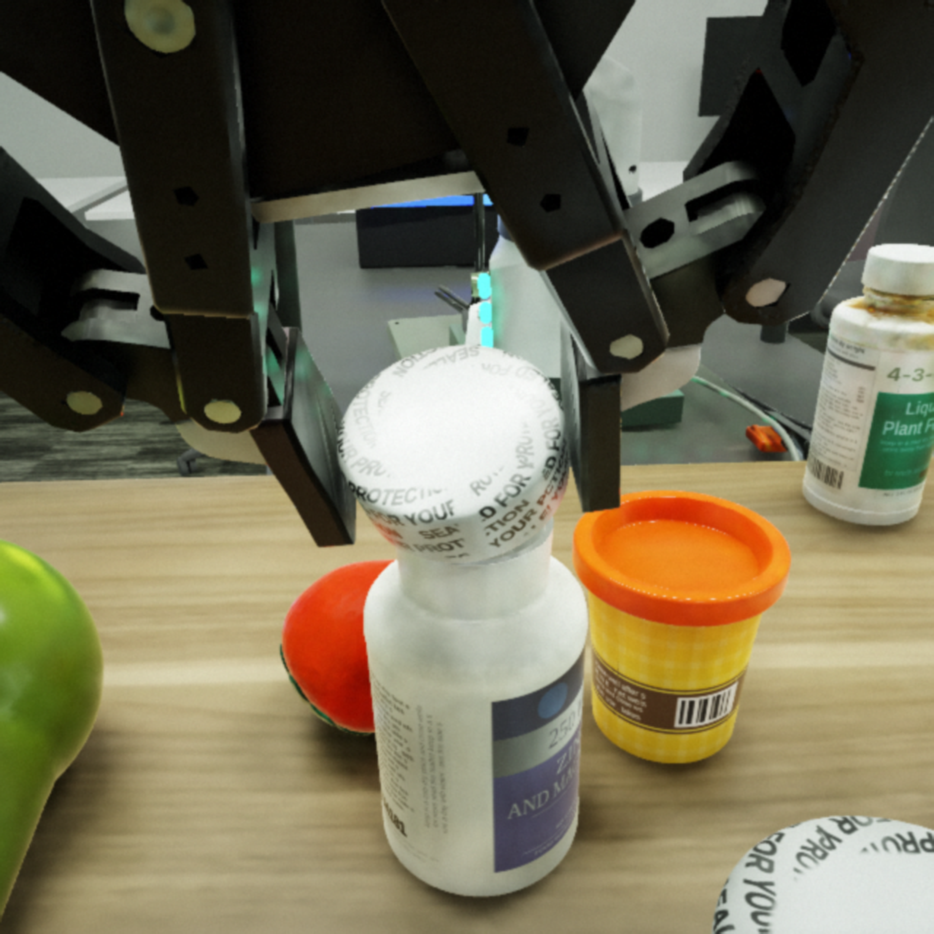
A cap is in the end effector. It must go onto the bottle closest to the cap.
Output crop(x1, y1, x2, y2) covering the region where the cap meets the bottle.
crop(330, 320, 670, 660)
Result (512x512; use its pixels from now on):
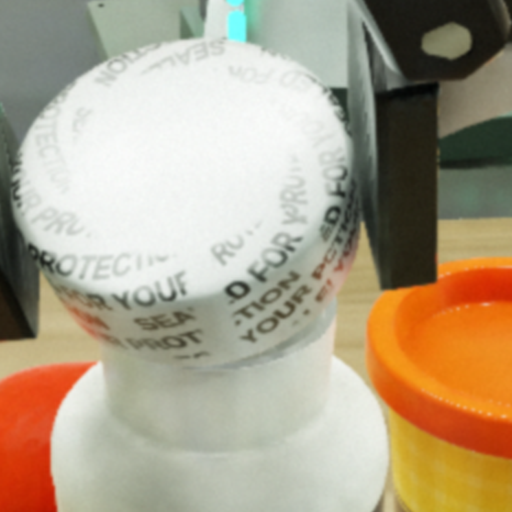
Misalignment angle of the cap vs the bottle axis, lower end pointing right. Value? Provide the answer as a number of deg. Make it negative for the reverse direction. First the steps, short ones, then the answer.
Lower end at (207, 240)
10 mm back along its center line: (192, 191)
If it were straight, that would be at (205, 167)
The difference has a component of 13.1 px left
At about 8.32 px/mm, that's 13.1 / 8.32 = 1.6 mm
Its top leans asin(1.6 / 10) = 9° that way, so its lower end points right
Answer: 9
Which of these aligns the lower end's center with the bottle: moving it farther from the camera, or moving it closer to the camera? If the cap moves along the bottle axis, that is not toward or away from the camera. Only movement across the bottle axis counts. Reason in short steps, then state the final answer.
Lower end at (207, 240), bottle at (215, 301)
Gap along the axis ≈ 10.0 mm
Pushed straight on, it lands at (209, 309)
Its miss has a component of 7.2 px closer to the camera
Scale that way ≈ 3.99 px/mm
Offset = 7.2 / 3.99 = 1.8 mm
Answer: Farther
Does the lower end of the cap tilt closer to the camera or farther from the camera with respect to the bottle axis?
Farther
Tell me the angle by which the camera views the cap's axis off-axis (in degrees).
38°
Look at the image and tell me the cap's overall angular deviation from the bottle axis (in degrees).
27°
